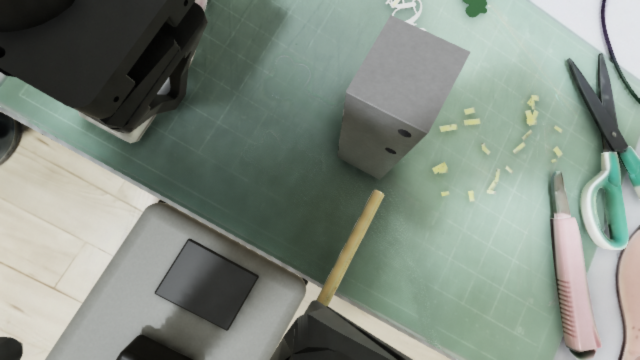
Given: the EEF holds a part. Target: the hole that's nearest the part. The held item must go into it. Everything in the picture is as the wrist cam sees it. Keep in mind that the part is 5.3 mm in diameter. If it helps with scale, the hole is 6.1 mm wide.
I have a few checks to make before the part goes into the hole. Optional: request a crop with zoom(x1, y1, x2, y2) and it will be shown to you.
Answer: zoom(310, 100, 480, 270)
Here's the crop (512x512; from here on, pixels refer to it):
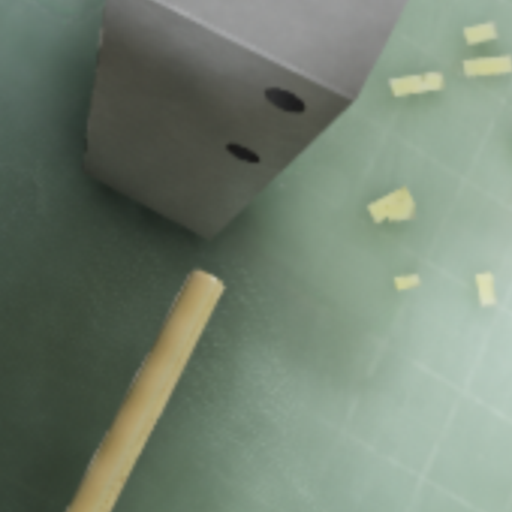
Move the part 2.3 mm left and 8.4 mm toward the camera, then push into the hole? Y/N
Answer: Yes. It's already straight, so go ahead.
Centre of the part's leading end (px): (208, 277)
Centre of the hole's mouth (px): (284, 100)
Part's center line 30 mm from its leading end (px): (112, 462)
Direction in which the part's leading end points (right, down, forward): [0.48, -0.86, 0.17]
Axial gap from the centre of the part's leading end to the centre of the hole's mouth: 26.0 mm
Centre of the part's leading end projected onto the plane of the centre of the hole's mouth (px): (287, 128)
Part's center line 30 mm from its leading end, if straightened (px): (110, 461)
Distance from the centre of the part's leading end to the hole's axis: 8.7 mm
